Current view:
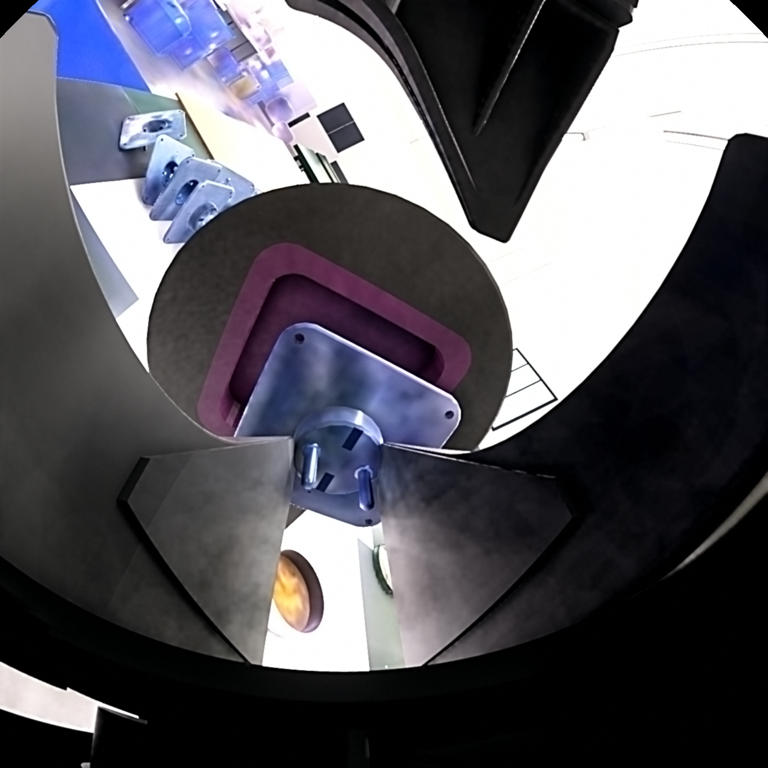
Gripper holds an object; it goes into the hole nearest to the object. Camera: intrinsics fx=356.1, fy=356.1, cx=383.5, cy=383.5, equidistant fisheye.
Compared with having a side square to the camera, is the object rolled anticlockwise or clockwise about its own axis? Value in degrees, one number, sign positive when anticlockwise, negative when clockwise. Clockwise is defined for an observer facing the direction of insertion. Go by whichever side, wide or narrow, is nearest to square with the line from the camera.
-27

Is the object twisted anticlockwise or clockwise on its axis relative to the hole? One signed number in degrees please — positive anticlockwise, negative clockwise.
0

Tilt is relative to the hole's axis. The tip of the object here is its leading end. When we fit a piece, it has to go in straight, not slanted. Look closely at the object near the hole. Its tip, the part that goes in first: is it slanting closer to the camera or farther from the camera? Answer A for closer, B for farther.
B

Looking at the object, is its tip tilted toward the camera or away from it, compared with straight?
away

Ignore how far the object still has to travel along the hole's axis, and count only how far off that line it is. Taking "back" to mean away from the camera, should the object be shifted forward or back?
forward

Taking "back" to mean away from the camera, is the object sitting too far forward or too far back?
too far back

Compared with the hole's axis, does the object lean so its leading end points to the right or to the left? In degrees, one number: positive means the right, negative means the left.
-1

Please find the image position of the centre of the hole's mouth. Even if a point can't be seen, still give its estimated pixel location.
(325,389)

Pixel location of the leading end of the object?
(337,440)

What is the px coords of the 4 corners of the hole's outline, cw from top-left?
(280,263), (454,357), (360,478), (213,418)

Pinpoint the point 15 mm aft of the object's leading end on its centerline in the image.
(338,467)

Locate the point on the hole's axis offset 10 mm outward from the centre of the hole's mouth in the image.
(323,405)

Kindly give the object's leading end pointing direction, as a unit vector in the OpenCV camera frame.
[-0.11, -0.41, 0.91]

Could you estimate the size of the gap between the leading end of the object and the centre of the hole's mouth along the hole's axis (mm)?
17 mm

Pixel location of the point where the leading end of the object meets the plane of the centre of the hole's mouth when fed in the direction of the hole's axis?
(338,412)

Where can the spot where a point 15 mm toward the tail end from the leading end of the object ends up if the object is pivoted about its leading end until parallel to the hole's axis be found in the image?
(337,472)
